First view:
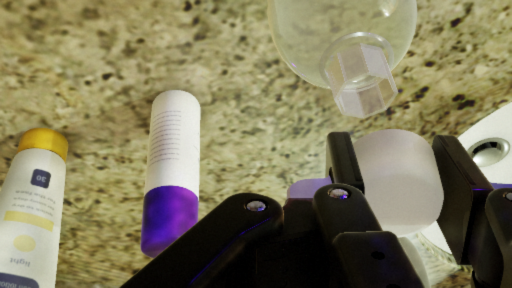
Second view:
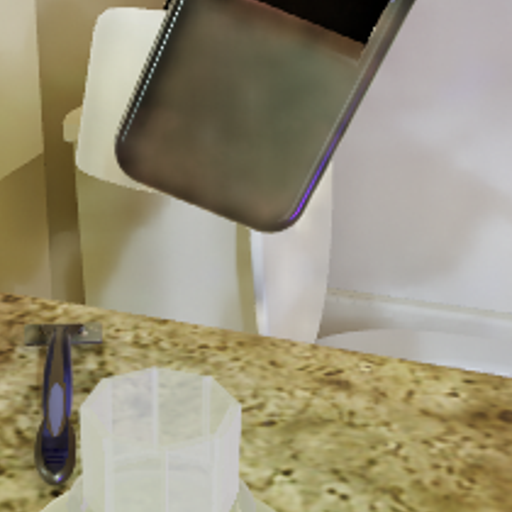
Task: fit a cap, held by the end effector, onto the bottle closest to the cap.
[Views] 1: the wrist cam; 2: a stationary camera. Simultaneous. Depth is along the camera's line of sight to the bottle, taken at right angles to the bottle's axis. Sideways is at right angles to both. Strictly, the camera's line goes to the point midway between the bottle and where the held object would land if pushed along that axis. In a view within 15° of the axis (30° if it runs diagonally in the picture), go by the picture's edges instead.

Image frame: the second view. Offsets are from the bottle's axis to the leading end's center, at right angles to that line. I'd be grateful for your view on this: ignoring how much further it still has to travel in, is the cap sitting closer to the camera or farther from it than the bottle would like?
farther
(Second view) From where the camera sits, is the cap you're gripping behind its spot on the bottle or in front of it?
Behind
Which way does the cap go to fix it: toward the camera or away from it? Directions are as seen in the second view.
Toward the camera, 1.1 mm.
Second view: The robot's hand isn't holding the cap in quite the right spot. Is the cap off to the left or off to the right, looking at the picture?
It's off to the right.
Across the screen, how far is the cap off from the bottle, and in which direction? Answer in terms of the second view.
3.1 mm to the right
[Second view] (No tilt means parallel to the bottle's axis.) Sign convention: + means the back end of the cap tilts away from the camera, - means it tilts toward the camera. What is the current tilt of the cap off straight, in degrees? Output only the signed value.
+8
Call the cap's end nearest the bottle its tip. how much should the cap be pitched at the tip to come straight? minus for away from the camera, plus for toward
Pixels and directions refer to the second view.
-8°
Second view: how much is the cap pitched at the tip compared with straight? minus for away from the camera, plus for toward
+8°
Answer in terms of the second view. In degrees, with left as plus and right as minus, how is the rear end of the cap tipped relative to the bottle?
-8°
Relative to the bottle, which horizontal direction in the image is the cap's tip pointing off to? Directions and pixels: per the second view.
Left
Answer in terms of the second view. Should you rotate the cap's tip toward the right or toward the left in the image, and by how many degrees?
Toward the right, 8°
